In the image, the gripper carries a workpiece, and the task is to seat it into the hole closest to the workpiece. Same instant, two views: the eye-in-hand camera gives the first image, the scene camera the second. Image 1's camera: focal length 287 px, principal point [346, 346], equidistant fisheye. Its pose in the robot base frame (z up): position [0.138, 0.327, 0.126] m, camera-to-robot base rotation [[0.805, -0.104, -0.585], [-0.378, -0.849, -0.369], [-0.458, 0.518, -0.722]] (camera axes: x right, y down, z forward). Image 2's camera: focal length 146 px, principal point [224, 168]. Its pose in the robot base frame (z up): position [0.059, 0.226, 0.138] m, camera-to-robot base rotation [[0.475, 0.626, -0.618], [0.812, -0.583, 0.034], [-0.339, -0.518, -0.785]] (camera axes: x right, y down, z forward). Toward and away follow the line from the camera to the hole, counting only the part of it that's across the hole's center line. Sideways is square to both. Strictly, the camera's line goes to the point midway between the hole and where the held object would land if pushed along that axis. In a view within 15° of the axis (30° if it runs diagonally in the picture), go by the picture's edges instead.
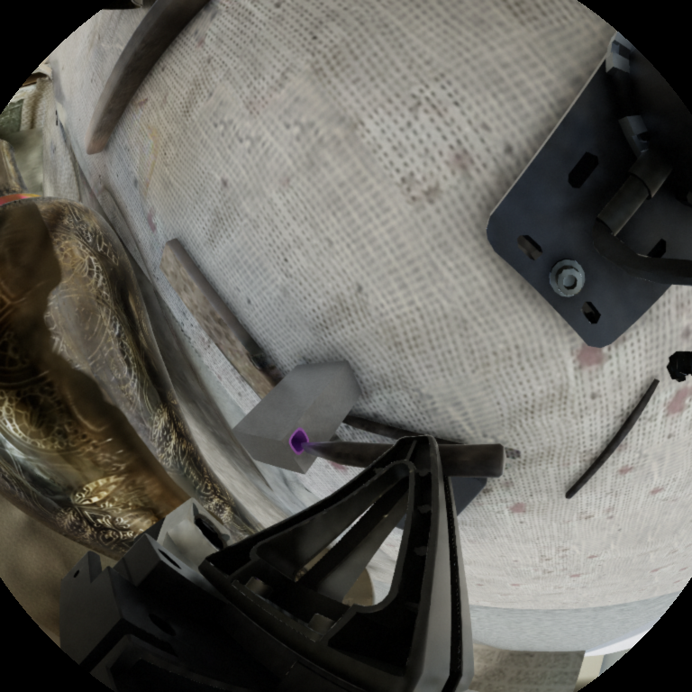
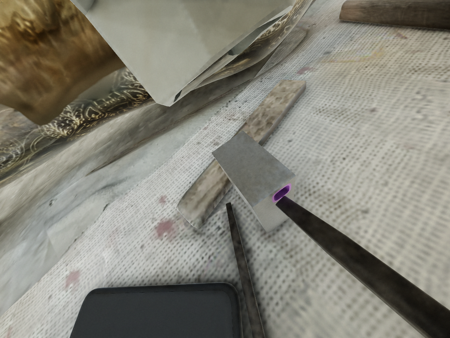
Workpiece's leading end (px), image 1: [304, 447]
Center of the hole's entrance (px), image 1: [299, 441]
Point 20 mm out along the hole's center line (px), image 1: [330, 446]
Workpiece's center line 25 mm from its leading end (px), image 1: [339, 452]
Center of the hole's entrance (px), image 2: [281, 193]
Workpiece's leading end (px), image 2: [280, 200]
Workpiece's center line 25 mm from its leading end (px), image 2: [333, 242]
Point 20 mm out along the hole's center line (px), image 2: [315, 227]
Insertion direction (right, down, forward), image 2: [-0.48, -0.63, 0.62]
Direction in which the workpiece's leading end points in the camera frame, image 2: [-0.56, -0.49, 0.67]
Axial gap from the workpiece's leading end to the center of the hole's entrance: 2.7 mm
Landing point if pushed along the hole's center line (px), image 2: [276, 196]
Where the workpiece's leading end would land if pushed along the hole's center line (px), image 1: [301, 447]
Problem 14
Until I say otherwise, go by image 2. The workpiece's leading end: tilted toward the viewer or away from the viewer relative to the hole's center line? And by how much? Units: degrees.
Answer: 3 deg away
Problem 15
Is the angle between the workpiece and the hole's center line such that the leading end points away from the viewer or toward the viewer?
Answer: Away
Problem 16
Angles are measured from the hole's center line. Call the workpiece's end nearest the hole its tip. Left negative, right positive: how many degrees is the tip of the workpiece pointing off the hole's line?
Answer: -9°
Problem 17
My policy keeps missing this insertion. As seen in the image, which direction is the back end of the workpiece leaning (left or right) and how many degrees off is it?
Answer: Right, 9 degrees
